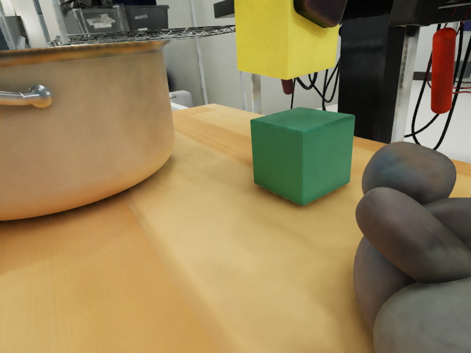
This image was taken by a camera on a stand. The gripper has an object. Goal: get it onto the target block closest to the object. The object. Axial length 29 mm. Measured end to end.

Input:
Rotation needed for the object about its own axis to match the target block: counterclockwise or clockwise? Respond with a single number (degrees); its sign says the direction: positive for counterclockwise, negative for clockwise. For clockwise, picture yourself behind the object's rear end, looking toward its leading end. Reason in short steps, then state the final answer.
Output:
Across its leading end, its midline runs from (261, 65) to (312, 73)
Matched to the target block, that would run from (262, 64) to (311, 73)
So it's rolled about 2° counterclockwise
Answer: -2

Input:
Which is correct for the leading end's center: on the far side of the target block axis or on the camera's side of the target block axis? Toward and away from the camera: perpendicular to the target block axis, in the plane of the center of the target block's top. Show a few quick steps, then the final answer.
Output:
Leading end at (285, 68), target block at (301, 117)
Gap along the axis ≈ 17.3 mm
Pushed straight on, it lands at (285, 110)
Its miss has a component of 7.6 px away from the camera
Scale that way ≈ 0.54 px/mm
Offset = 7.6 / 0.54 = 14.1 mm
Answer: far side

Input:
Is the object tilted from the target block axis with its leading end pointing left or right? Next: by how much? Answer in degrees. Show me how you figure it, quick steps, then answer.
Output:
Leading end at (285, 68)
20 mm back along its center line: (286, 15)
If it were straight, that would be at (284, 15)
The difference has a component of 2.4 px right
At about 2.62 px/mm, that's 2.4 / 2.62 = 0.9 mm
Its rear end leans asin(0.9 / 20) = 3° that way, so its leading end points left
Answer: left, 3°

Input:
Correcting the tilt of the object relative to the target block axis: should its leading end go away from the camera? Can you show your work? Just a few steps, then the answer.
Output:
If it were straight, the object would be seen about 85° from end-on
It's seen about 79° from end-on
Its rear end leans 85 - 79 = 6° towards the camera, so its leading end points away from the camera
Answer: no

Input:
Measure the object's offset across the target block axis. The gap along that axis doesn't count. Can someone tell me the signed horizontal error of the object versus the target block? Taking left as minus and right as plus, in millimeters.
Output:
-6.2 mm

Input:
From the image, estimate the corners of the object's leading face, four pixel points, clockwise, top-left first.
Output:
(236, 70), (283, 60), (335, 67), (286, 80)

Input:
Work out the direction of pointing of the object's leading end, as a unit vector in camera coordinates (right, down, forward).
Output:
[0.05, 0.86, 0.51]

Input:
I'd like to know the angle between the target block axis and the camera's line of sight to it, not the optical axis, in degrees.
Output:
77°

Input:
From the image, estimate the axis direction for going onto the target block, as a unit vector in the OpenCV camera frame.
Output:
[0.08, 0.91, 0.40]

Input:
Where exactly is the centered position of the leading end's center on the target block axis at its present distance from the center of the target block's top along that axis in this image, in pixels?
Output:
(301, 71)
